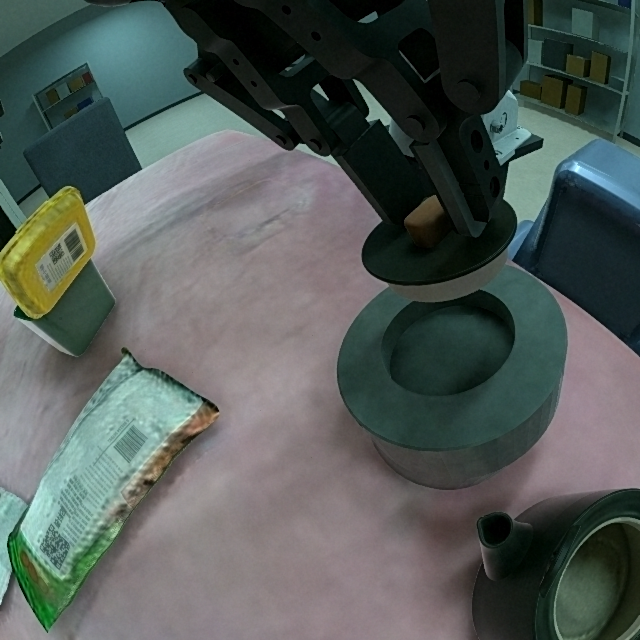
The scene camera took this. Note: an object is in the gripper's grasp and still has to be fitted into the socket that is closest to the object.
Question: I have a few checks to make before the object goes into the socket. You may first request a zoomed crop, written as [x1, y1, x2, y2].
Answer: [280, 170, 640, 530]
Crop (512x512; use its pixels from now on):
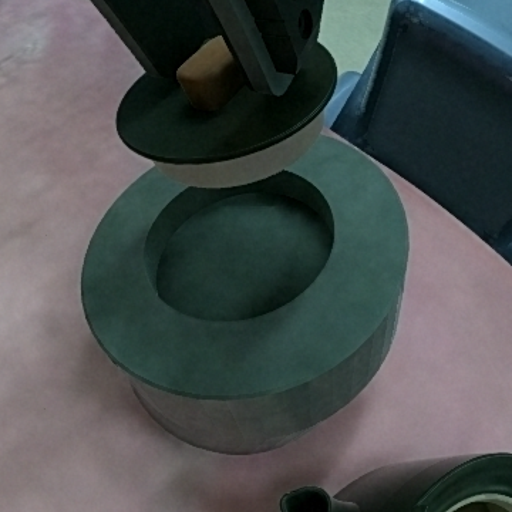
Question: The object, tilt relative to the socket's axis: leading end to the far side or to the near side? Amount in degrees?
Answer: 1° to the near side
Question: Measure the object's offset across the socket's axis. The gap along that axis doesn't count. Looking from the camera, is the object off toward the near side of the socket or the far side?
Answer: Far side
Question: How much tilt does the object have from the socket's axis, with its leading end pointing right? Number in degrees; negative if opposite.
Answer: 0
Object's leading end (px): (235, 125)
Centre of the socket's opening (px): (235, 234)
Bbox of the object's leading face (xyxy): [150, 76, 324, 189]
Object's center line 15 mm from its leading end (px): (220, 78)
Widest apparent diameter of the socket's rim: 196 px
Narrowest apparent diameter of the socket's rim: 148 px
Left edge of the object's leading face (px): (150, 153)
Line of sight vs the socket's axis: 43°
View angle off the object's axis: 56°
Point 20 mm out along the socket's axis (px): (220, 187)
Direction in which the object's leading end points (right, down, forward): [0.46, 0.68, 0.57]
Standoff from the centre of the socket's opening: 32.4 mm
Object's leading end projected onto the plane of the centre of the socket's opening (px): (259, 207)
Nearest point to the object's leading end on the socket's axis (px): (208, 153)
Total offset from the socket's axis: 12.5 mm
